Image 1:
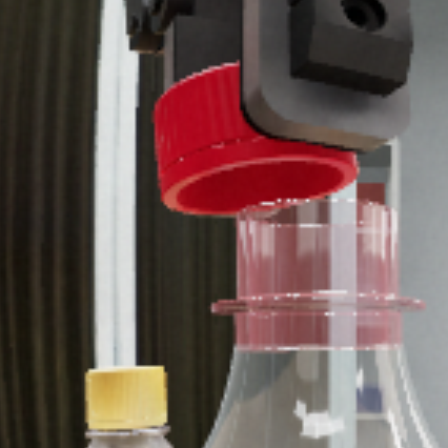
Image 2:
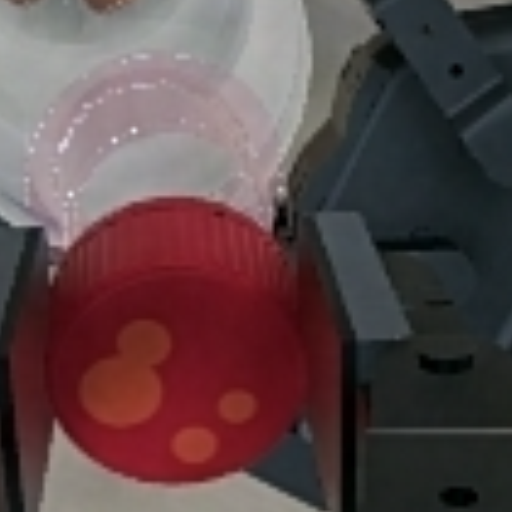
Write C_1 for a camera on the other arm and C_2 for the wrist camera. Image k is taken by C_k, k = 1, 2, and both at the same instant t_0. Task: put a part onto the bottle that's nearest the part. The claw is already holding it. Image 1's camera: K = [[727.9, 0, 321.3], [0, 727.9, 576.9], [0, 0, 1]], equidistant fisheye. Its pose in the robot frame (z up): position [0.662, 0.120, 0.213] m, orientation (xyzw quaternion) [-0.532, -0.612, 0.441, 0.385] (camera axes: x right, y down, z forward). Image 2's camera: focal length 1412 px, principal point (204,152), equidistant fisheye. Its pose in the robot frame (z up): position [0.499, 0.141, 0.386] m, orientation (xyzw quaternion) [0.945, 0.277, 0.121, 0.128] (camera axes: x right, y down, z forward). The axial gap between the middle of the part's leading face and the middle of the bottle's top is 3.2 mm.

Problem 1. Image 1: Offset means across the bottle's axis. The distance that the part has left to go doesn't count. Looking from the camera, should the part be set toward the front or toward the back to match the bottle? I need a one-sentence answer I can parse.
It should be set toward the back.

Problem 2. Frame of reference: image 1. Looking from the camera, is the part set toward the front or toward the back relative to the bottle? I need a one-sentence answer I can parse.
It is set toward the front.
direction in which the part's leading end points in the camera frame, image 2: [-0.05, -0.40, 0.91]
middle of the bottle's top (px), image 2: (168,224)
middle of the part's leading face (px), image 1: (260,188)
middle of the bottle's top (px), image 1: (317,212)

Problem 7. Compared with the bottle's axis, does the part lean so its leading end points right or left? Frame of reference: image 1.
right

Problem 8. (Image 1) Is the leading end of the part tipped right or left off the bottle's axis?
right
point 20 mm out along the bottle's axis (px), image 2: (194,293)
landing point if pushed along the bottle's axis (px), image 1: (260,208)
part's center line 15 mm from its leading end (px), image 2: (178,380)
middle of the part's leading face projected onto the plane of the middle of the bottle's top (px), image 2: (170,298)
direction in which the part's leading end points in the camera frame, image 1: [0.13, 0.96, 0.26]
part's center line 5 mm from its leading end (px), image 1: (256,157)
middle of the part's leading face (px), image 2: (174,309)

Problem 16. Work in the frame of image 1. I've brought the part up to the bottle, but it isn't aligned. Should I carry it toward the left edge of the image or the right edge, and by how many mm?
The right edge, 9 mm

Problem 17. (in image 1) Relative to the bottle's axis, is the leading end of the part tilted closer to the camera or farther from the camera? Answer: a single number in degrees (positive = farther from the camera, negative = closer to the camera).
-3

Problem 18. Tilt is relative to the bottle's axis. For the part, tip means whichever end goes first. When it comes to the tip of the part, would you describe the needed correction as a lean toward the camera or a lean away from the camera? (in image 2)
Away

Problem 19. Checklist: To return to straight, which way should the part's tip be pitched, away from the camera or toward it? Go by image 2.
The tip should be pitched 3° away from the camera.
